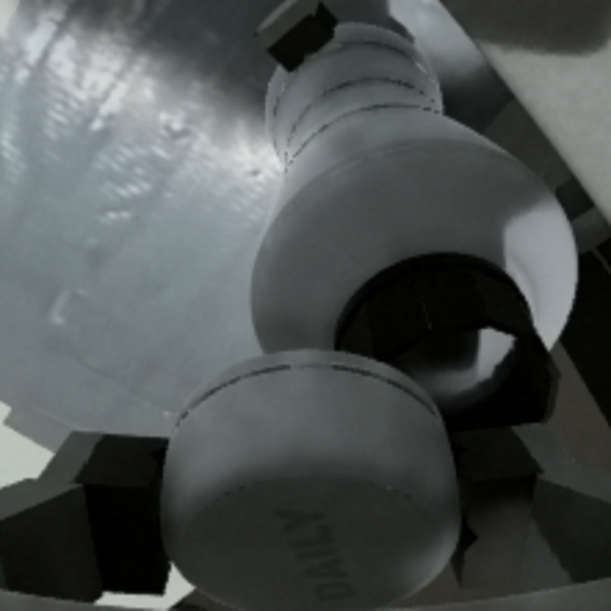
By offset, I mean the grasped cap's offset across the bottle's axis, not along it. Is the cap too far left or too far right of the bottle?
left

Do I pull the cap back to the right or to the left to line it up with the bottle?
right

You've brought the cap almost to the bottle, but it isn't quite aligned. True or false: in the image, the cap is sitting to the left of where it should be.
True
